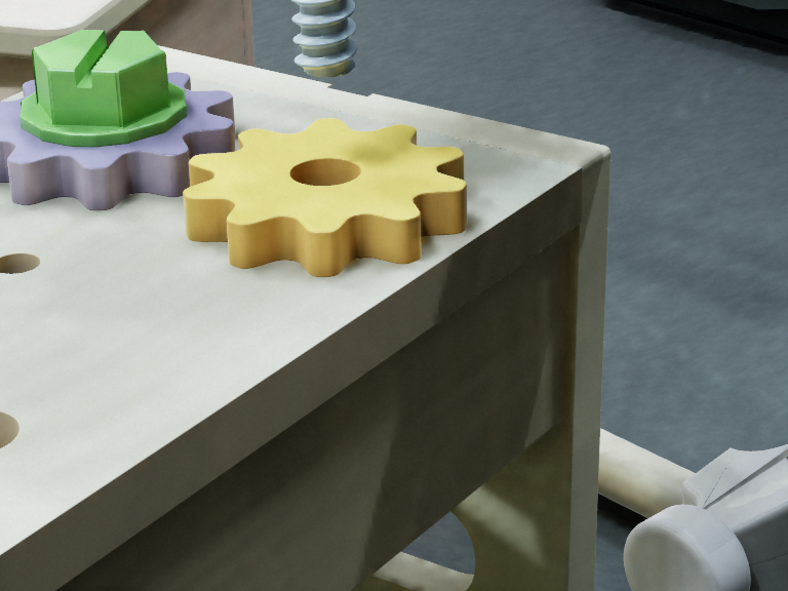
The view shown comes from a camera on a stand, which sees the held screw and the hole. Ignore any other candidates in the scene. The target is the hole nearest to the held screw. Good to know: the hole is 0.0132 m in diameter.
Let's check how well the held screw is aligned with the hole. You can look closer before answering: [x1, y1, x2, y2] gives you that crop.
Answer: [200, 0, 460, 260]
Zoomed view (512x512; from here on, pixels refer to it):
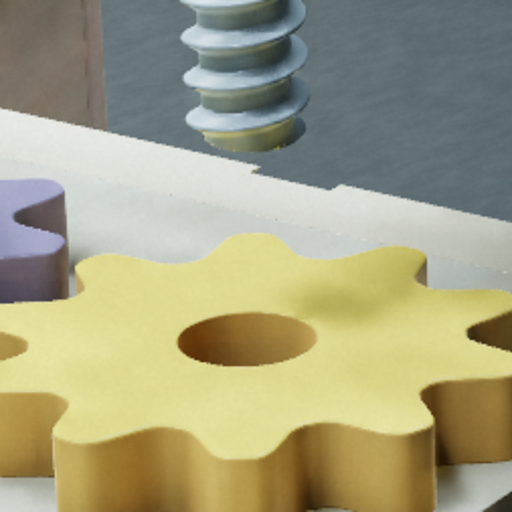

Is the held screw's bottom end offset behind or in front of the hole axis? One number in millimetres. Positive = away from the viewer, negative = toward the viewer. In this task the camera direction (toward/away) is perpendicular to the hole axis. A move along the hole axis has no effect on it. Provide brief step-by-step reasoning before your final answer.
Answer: Bottom at [248, 134], hole at [247, 338]
Gap along the axis ≈ 20.0 mm
Pushed straight in, it lands at [257, 331]
Its miss has a component of 5.9 px away from the viewer
Scale that way ≈ 4.09 px/mm
Offset = 5.9 / 4.09 = 1.4 mm
=> 1.4

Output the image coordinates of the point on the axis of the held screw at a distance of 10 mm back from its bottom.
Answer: [243, 33]

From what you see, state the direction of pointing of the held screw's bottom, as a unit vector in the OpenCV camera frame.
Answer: [0.03, 0.89, 0.45]

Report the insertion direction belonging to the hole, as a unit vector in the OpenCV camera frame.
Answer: [0.03, 0.90, 0.44]

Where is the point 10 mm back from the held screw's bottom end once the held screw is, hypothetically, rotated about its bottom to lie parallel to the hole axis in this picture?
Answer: [244, 33]
